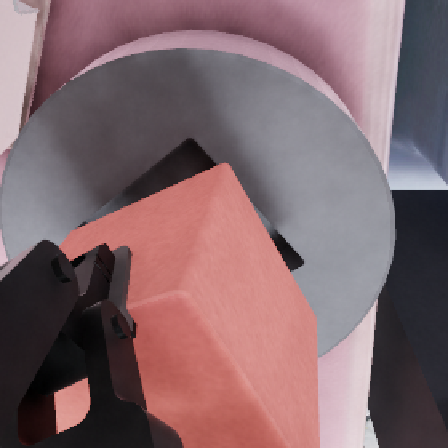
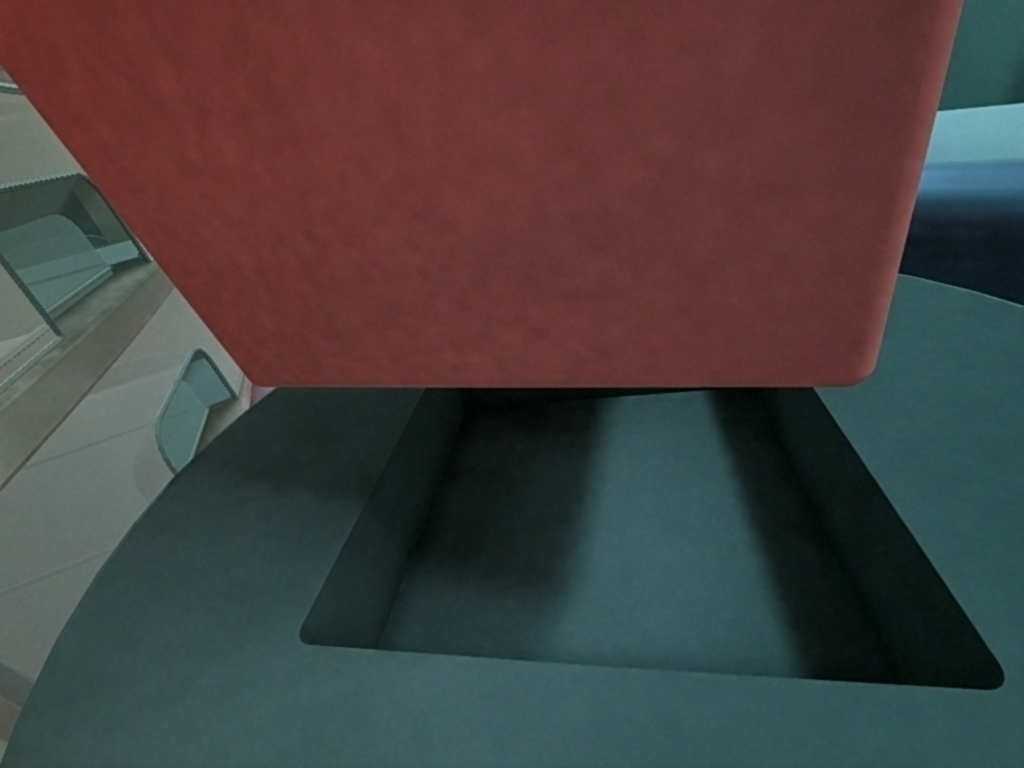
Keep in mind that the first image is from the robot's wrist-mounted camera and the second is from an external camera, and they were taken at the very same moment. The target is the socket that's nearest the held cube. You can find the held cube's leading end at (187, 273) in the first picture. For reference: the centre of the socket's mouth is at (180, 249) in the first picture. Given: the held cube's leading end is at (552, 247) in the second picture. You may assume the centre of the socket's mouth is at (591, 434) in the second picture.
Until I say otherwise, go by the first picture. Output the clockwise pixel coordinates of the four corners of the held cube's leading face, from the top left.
(68, 231), (227, 158), (318, 318), (157, 358)
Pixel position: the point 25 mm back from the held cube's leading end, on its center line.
(173, 316)
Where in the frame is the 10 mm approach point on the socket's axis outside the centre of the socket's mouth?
(178, 262)
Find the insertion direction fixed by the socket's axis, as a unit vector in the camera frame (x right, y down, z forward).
[0.20, -0.47, 0.86]
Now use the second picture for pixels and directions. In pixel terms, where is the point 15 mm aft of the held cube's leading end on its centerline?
(529, 147)
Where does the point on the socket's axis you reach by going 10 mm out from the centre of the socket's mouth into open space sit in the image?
(585, 387)
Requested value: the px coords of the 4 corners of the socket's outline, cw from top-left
(446, 346), (762, 312), (1017, 691), (289, 650)
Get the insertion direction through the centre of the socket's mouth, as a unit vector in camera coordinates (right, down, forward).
[0.20, 0.82, 0.54]
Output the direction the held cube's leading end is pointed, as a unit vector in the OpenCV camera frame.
[0.27, 0.76, 0.59]
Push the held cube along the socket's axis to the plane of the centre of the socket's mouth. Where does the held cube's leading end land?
(575, 400)
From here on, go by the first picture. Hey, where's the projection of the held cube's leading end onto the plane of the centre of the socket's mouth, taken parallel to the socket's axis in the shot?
(194, 232)
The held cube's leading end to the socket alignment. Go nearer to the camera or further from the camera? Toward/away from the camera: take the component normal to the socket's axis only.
further
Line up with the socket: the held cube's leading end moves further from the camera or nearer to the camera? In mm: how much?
further, 9.9 mm
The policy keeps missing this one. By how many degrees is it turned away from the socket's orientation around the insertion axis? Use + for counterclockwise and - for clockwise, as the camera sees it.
-11.2°
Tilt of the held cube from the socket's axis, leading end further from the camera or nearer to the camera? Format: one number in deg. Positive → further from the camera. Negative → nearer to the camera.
-1.2
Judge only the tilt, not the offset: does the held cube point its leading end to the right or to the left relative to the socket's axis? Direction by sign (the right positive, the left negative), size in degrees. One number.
6.0
